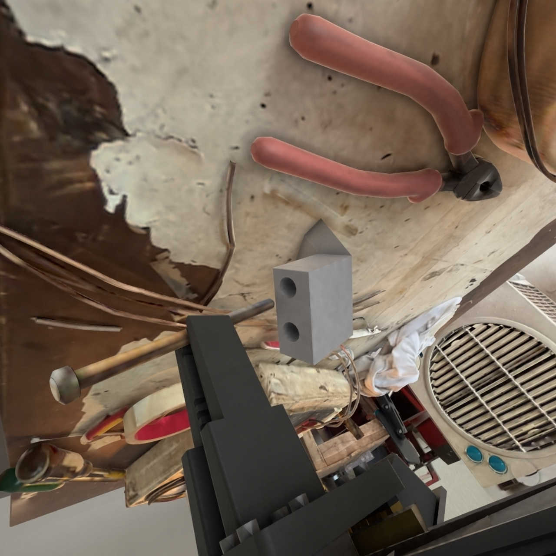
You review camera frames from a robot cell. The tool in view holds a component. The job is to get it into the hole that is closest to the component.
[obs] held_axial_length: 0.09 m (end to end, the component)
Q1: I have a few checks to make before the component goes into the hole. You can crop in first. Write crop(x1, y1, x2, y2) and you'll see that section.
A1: crop(230, 250, 330, 350)
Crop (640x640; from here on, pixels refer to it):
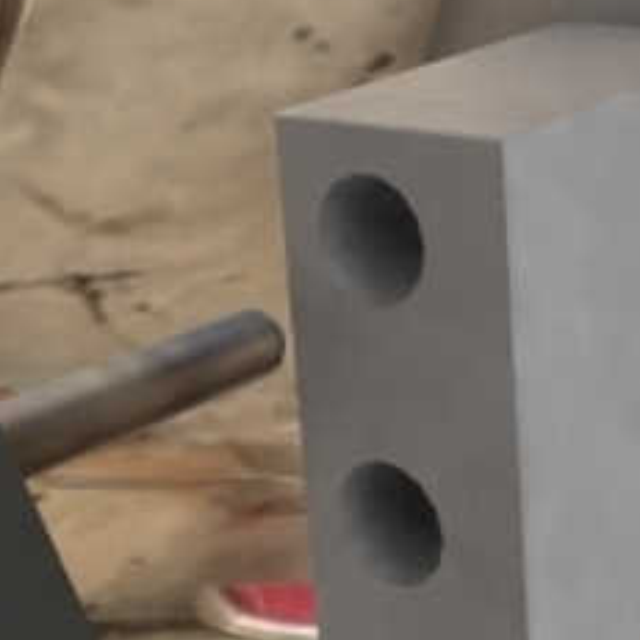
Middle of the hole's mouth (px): x=369, y=240
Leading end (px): x=264, y=340
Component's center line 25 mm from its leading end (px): x=36, y=431
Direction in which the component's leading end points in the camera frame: [0.59, -0.17, 0.79]
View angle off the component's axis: 40.8°
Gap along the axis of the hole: 7.6 mm
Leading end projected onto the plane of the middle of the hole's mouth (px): x=328, y=312
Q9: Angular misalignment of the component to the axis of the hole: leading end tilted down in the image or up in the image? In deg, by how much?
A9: Down, 1.4°
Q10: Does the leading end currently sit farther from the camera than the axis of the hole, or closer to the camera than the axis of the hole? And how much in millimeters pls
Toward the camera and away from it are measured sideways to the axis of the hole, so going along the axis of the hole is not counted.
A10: Farther, 7.2 mm
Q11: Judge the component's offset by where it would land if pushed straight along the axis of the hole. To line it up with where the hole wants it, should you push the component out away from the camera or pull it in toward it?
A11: Pull in
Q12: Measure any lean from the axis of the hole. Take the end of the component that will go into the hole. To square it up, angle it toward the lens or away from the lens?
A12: Toward the lens
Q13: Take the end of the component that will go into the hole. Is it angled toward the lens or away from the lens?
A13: Away from the lens
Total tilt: 6.6°
